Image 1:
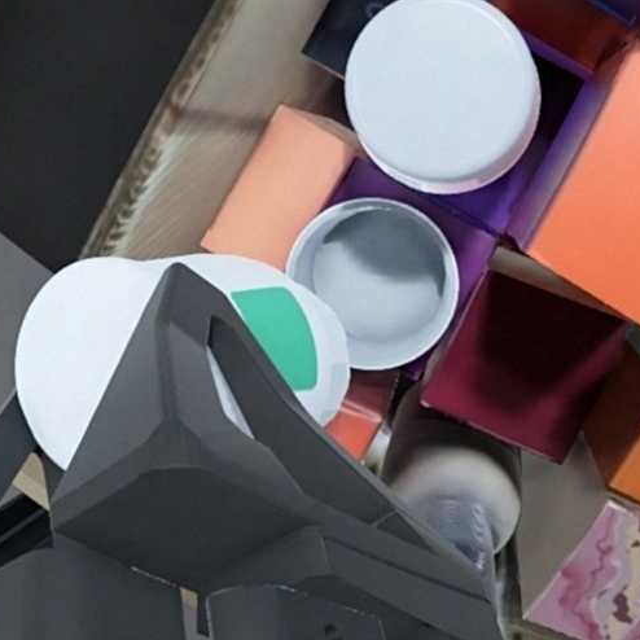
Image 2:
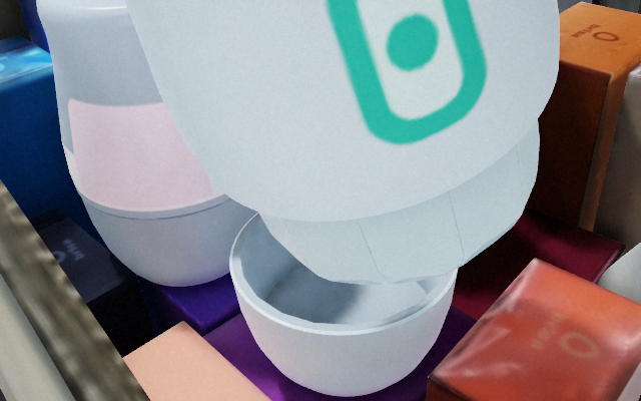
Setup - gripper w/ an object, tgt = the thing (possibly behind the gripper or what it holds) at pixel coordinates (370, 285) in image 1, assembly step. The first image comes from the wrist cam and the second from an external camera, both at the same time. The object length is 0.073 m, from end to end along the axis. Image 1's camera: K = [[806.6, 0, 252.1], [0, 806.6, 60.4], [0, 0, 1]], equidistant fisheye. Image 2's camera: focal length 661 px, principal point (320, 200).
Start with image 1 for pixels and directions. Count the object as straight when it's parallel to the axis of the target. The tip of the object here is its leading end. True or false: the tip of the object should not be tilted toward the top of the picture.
False
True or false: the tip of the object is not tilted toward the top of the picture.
True
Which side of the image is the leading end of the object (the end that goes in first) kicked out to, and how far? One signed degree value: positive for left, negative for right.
-15°
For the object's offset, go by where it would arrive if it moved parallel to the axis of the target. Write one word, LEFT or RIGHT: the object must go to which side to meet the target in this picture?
RIGHT
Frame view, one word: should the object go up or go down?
up
